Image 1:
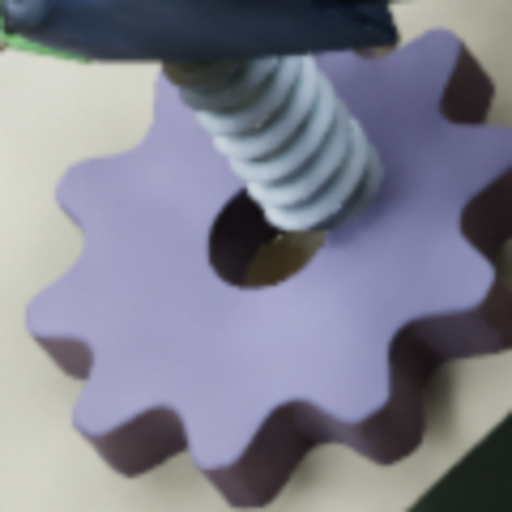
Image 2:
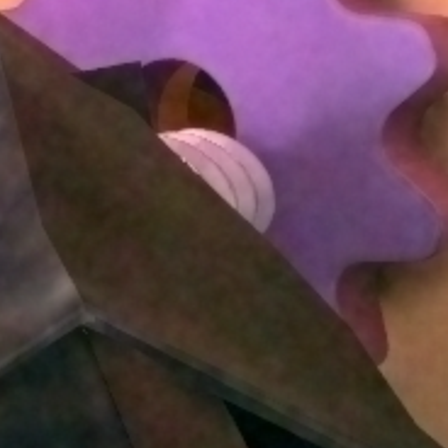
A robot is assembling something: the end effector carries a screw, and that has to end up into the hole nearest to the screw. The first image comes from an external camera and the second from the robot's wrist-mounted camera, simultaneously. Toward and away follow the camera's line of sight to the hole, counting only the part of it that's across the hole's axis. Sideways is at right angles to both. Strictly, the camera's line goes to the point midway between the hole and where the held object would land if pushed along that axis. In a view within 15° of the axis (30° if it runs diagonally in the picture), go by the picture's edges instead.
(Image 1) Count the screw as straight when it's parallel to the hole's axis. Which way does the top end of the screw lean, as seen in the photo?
Right

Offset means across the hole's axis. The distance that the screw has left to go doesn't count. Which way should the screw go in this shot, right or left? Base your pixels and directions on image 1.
It should go left.

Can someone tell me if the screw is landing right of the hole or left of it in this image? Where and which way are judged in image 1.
It's landing right of it.

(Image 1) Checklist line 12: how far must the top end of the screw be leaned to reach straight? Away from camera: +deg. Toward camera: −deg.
-2°

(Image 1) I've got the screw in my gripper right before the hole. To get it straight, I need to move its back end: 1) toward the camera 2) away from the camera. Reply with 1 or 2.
1

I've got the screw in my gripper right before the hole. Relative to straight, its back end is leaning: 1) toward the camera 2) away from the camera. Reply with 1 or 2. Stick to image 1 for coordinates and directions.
2
